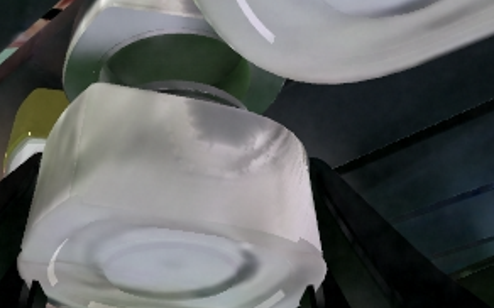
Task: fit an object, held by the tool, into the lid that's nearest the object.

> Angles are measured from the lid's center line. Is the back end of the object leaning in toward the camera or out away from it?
toward
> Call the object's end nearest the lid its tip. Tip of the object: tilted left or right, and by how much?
Right by 4°
